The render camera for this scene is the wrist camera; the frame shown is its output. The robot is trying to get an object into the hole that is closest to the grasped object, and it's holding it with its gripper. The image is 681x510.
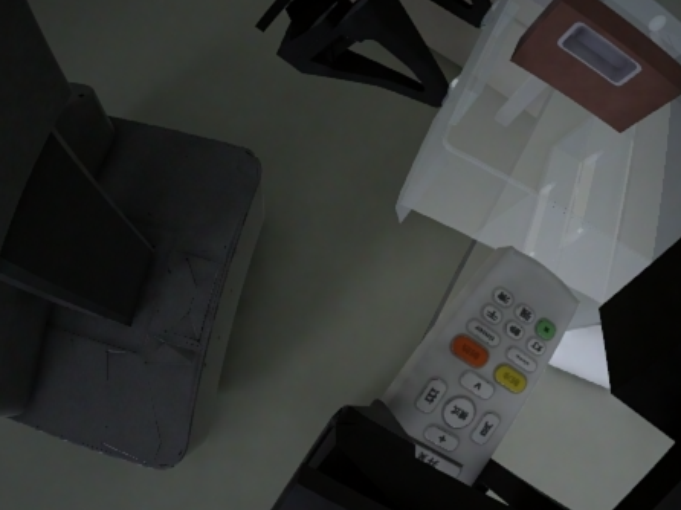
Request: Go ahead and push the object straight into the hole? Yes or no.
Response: No. Swing the object's rear end 17° right and 9° towards the camera, pivoting on its leading end. Then guide it straight in.
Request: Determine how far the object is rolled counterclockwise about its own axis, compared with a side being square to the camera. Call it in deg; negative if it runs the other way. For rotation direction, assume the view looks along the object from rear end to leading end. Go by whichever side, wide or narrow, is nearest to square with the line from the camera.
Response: -22
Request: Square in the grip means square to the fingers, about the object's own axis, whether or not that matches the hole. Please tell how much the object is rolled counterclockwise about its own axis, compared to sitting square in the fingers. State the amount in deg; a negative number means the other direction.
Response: -2
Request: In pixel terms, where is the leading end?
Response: x=542, y=269
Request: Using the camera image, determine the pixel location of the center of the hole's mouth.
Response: x=599, y=55
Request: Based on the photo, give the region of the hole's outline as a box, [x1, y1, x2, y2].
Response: [560, 23, 639, 84]
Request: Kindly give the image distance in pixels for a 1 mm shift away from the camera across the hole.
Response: 1.3
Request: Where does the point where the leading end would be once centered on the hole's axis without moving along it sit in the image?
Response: x=541, y=269
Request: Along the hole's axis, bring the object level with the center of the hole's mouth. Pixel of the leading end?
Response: x=600, y=54
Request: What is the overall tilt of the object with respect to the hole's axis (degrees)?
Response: 19°
